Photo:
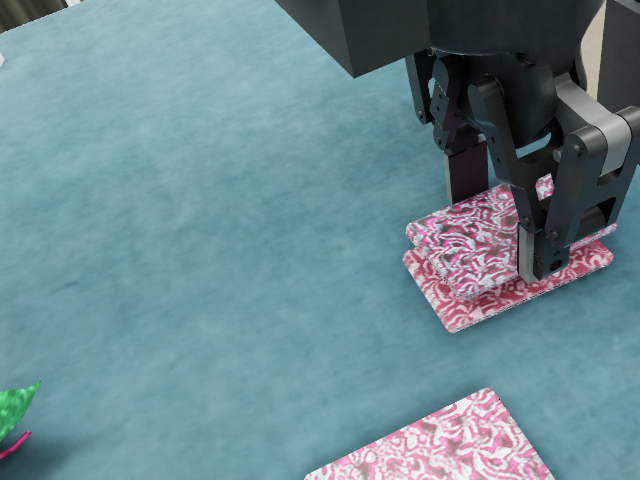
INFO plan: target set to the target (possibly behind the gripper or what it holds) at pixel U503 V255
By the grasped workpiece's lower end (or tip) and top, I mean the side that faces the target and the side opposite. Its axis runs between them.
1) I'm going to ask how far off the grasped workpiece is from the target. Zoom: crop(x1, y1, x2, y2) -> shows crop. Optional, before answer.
crop(250, 80, 640, 470)
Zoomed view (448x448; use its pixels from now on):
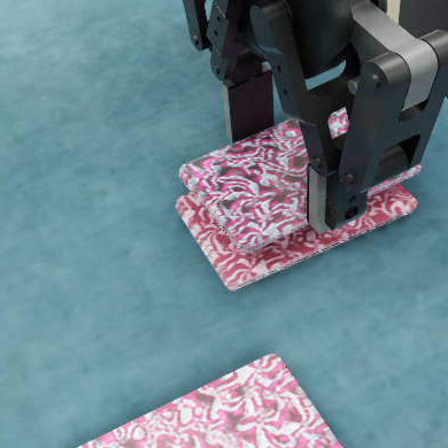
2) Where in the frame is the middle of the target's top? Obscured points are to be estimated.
(290, 201)
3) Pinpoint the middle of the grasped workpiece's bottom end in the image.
(294, 172)
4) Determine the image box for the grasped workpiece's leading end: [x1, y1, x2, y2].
[176, 103, 423, 255]
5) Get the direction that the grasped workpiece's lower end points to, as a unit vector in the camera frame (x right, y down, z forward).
[0.18, 0.70, 0.69]
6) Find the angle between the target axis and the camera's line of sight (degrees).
42°
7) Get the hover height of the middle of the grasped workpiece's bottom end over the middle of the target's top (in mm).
9.8 mm
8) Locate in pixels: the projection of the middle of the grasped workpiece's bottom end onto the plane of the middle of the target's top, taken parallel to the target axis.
(295, 187)
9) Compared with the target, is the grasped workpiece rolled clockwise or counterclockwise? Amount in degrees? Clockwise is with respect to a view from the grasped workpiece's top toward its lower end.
counterclockwise, 4°
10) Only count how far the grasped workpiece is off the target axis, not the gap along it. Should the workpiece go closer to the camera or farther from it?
Closer
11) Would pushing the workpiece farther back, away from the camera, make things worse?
Yes
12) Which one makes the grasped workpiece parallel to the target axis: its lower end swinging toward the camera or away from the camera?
away
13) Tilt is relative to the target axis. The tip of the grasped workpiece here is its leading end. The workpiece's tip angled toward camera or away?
toward
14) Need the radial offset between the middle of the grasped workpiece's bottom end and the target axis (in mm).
8.7 mm
